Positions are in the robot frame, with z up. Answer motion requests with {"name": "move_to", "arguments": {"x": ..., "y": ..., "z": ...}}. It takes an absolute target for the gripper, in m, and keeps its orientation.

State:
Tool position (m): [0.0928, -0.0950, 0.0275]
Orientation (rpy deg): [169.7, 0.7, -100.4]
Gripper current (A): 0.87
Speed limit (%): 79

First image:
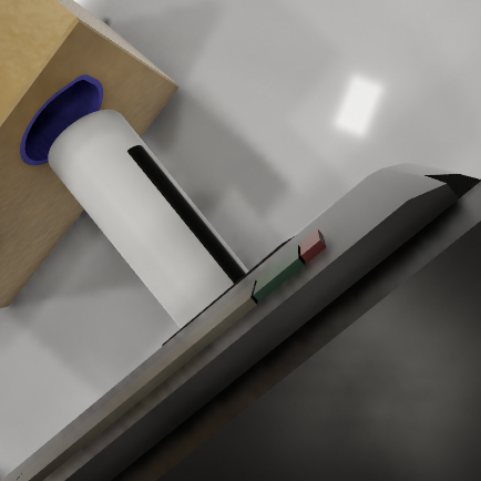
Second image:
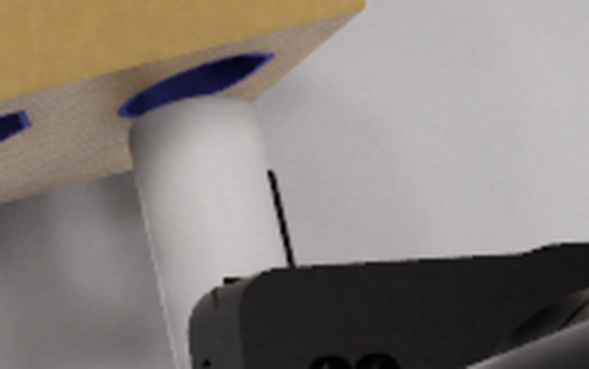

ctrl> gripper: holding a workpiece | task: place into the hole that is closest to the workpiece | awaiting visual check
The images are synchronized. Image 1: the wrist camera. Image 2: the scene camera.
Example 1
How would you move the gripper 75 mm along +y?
{"name": "move_to", "arguments": {"x": 0.0928, "y": -0.0200, "z": 0.0275}}
